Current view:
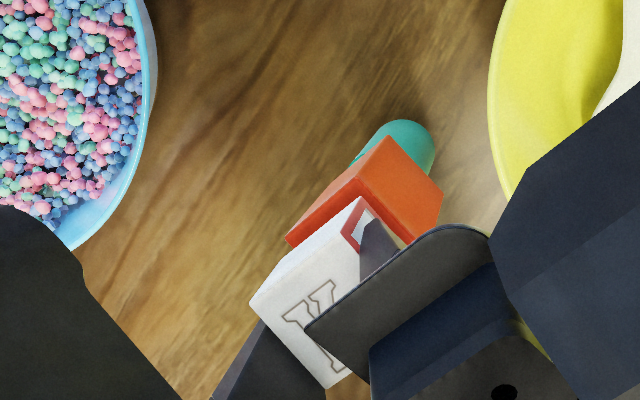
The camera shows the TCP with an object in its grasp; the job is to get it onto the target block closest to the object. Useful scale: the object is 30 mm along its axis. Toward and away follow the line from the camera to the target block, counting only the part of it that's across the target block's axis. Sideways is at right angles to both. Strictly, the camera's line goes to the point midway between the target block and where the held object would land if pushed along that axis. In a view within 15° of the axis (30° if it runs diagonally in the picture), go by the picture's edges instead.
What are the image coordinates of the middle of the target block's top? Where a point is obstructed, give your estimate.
(353, 246)
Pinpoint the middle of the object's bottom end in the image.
(354, 266)
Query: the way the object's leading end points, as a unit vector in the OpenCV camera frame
[0.22, -0.28, 0.93]
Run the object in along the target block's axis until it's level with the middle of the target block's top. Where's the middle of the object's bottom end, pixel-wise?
(358, 259)
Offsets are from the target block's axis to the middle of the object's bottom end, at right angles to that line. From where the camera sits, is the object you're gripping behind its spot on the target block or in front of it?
Behind
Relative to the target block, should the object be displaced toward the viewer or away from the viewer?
Toward the viewer
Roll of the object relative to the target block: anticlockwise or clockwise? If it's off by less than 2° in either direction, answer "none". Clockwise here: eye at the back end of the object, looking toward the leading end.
none
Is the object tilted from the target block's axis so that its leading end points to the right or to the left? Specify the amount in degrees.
left, 1°
